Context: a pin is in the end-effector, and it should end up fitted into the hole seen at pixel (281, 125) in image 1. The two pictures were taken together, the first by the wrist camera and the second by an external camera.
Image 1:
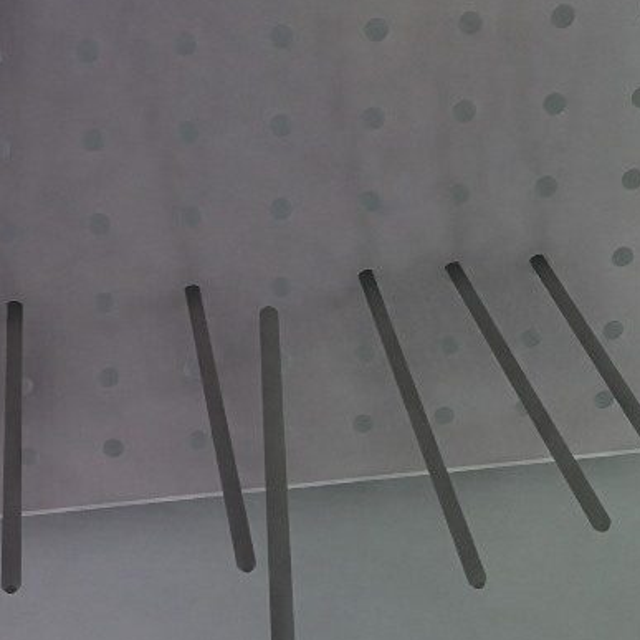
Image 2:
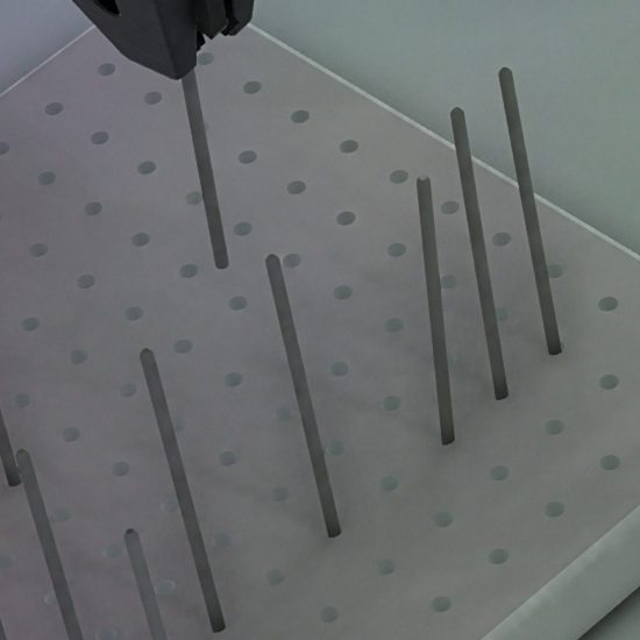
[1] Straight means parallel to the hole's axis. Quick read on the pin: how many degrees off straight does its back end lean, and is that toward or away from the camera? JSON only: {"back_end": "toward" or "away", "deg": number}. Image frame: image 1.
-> {"back_end": "away", "deg": 11}

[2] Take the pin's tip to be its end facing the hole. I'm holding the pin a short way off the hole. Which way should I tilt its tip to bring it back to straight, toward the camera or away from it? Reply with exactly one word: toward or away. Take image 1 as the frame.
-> away

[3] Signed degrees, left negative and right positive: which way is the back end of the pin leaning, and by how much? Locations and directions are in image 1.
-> -10°

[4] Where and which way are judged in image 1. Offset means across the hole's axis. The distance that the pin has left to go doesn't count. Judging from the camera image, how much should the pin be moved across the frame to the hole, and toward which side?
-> 7 mm toward the right

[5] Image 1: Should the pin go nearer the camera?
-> Yes
